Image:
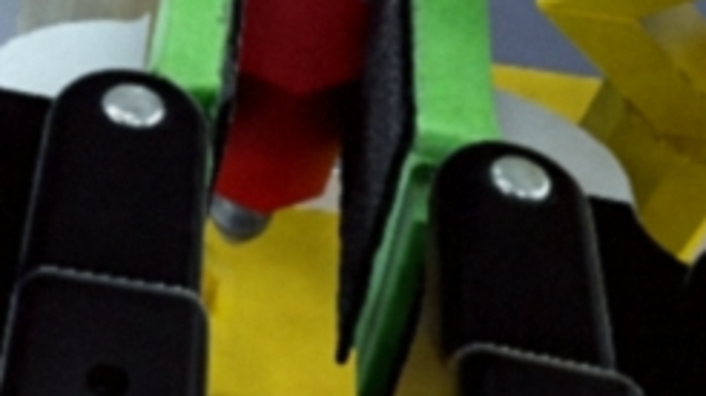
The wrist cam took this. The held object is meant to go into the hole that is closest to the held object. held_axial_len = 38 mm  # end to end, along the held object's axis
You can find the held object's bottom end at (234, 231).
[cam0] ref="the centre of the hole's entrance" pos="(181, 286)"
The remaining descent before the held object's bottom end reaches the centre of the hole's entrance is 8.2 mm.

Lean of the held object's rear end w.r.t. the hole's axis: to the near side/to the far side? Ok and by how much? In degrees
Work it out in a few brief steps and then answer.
If it were straight, the held object would be seen about 28° from end-on
It's seen about 33° from end-on
Its rear end leans 33 - 28 = 5° to the far side, so its leading end points to the near side
Answer: Far side, 5 degrees
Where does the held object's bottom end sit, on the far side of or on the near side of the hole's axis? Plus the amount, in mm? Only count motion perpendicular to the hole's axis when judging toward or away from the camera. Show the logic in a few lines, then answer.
Leading end at (234, 231), hole at (181, 286)
Gap along the axis ≈ 8.2 mm
Pushed straight in, it lands at (224, 265)
Its miss has a component of 33.1 px to the far side
Scale that way ≈ 8.14 px/mm
Offset = 33.1 / 8.14 = 4.1 mm
Answer: Far side, 4.1 mm
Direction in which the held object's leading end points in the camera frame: [-0.17, 0.71, 0.69]
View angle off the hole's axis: 26 degrees
